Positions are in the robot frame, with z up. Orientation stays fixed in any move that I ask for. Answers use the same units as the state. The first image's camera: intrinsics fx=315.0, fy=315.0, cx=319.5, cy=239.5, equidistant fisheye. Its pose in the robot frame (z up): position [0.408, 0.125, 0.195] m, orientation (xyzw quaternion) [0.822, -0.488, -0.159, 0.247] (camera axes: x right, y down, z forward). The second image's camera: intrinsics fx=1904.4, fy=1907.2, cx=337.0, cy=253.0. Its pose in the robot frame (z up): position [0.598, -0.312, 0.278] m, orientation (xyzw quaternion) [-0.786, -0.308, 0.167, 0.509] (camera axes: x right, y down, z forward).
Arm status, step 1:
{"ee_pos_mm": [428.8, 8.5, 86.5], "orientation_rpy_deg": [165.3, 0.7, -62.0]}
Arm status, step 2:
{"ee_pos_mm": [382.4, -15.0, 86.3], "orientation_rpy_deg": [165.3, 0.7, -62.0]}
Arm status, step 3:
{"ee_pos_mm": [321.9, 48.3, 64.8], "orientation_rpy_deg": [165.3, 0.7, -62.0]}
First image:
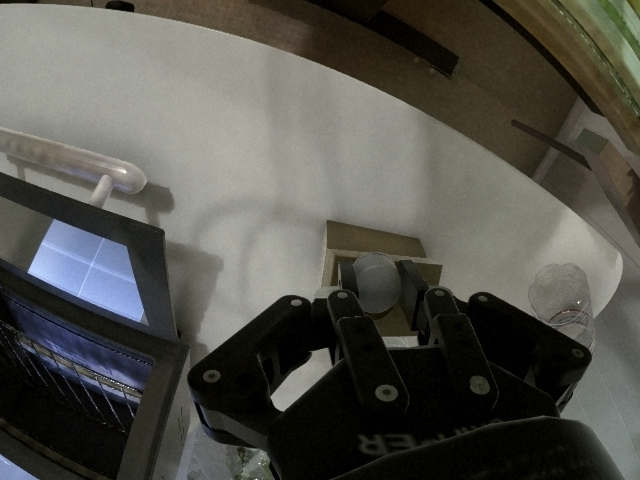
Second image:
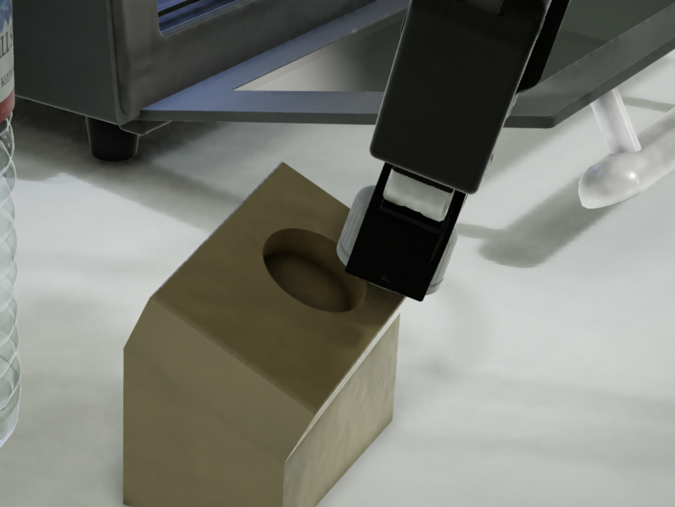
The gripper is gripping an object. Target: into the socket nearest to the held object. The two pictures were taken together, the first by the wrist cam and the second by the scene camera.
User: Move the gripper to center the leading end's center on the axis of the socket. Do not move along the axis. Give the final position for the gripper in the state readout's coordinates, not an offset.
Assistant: [311.3, 35.5, 70.3]
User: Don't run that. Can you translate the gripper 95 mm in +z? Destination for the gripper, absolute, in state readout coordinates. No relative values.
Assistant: [321.9, 48.3, 159.8]
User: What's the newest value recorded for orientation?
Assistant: [165.3, 0.7, -62.0]
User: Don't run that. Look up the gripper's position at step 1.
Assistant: [428.8, 8.5, 86.5]
